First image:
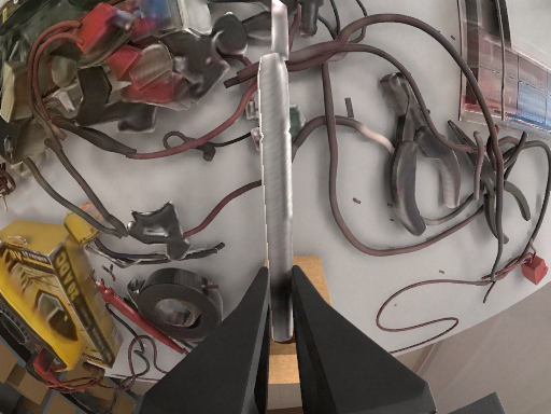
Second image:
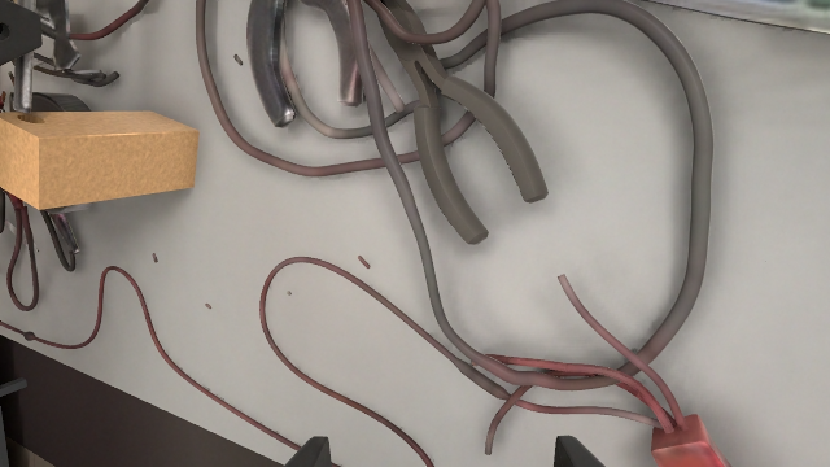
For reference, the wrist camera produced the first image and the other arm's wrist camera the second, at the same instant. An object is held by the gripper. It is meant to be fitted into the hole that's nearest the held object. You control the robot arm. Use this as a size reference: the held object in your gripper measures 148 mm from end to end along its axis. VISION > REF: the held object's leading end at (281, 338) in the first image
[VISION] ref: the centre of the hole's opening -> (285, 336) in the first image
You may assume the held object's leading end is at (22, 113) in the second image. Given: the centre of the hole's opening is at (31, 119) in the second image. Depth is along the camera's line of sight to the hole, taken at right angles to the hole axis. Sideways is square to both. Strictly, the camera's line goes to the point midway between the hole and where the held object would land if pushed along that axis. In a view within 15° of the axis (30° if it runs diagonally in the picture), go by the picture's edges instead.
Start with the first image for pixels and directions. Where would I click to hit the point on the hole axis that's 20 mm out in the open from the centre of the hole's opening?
(285, 312)

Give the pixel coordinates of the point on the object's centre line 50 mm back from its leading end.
(279, 260)

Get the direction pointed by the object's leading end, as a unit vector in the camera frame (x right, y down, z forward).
[0.04, 0.92, 0.38]

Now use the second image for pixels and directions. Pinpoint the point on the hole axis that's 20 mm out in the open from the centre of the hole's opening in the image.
(31, 76)

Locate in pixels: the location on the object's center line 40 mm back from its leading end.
(25, 25)

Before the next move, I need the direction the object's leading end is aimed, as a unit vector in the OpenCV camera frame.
[-0.24, 0.93, 0.29]

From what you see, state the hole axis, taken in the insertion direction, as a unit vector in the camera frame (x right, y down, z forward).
[-0.22, 0.92, 0.33]

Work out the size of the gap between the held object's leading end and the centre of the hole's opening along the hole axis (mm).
2.3 mm

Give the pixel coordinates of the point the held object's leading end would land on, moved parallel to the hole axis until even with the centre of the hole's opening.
(22, 118)

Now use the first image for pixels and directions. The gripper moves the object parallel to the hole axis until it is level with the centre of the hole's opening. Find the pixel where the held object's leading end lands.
(281, 341)

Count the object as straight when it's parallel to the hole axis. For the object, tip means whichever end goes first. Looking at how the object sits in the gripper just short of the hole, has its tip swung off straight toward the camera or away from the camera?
Its tip has swung 2.7° toward the camera.

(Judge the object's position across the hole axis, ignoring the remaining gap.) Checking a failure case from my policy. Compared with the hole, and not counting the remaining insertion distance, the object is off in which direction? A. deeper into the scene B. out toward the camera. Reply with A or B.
B

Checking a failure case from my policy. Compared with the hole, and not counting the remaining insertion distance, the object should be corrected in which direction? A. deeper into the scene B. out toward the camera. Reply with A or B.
A

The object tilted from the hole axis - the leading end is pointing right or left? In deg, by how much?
right, 0.5°

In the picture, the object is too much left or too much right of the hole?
Too much left
